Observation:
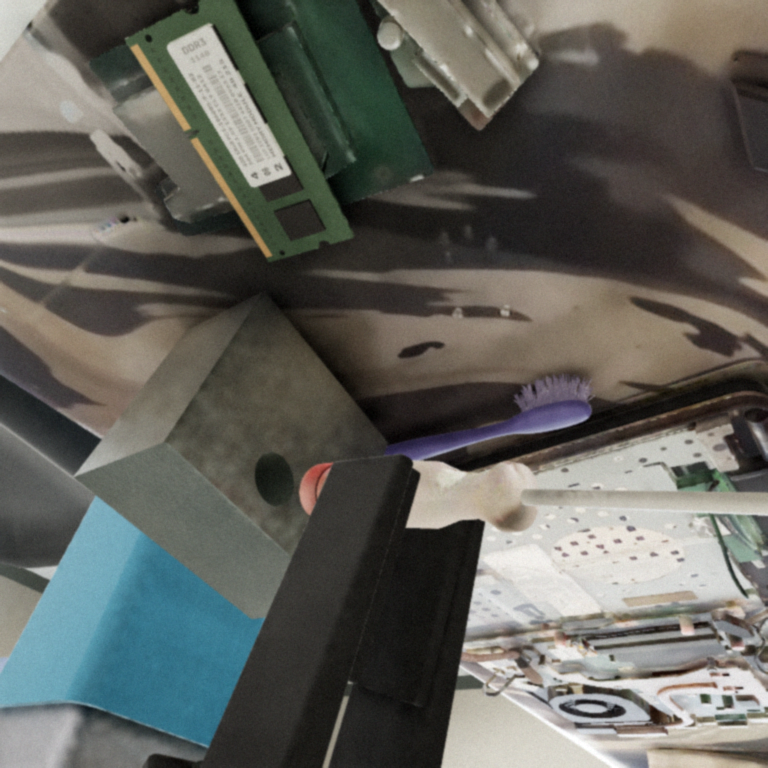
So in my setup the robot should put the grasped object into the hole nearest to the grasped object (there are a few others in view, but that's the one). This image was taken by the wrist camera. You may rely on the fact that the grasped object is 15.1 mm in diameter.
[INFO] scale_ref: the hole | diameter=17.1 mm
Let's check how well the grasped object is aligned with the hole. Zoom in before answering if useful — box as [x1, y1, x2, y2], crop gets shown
[110, 280, 560, 730]
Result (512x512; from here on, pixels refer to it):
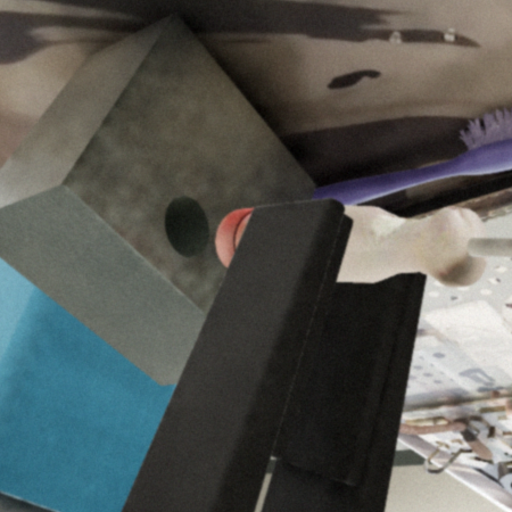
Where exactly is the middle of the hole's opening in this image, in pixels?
x=187, y=226
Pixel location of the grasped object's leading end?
x=239, y=240
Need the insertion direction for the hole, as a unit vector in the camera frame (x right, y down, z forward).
[-0.82, 0.29, 0.49]
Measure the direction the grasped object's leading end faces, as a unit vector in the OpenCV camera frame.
[-0.63, 0.12, 0.77]
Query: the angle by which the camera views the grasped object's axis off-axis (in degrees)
32.8
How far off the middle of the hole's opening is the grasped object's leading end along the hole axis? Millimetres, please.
24.5 mm
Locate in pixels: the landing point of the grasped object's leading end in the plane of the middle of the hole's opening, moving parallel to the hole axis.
x=165, y=260
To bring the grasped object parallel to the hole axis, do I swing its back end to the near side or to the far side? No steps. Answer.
Far side
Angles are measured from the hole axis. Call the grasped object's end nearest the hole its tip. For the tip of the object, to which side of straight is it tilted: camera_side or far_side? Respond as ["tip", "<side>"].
["tip", "far_side"]
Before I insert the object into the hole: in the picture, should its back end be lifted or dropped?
Lifted
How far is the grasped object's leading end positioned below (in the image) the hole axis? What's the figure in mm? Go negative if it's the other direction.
+6.8
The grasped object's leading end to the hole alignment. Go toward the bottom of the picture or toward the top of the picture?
Up
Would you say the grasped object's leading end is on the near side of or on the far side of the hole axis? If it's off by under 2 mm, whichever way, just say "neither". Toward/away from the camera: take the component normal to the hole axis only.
Near side
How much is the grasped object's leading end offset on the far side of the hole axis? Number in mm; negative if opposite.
-11.1
